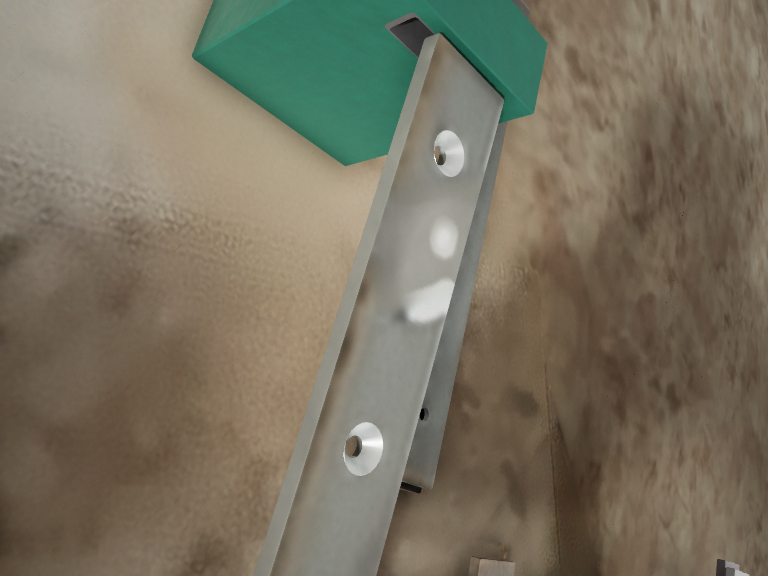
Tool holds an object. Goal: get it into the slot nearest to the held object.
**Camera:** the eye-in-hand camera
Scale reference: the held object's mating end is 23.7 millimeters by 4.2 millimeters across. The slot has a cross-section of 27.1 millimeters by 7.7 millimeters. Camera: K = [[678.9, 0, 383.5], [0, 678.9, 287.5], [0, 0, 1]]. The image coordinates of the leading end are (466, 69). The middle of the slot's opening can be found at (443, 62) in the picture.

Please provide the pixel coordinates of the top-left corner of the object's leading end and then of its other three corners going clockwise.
(424, 36), (439, 30), (505, 99), (490, 103)

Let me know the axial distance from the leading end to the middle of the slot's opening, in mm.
1.7 mm

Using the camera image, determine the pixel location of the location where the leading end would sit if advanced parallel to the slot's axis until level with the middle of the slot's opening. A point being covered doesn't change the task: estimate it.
(468, 62)

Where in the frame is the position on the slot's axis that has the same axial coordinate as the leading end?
(441, 69)

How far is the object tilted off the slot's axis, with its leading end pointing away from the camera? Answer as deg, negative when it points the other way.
-2

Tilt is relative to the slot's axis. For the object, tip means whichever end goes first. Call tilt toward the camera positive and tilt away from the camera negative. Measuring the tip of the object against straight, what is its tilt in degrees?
+2°

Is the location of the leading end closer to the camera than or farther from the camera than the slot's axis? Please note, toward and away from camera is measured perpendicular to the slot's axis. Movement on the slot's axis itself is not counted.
Closer

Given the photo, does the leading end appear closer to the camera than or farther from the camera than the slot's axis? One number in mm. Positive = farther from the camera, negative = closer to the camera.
-1.9

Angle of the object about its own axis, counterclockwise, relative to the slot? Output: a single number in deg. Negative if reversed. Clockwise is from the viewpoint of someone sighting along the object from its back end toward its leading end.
0

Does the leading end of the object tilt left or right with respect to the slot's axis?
Right

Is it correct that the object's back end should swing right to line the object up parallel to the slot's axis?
Yes
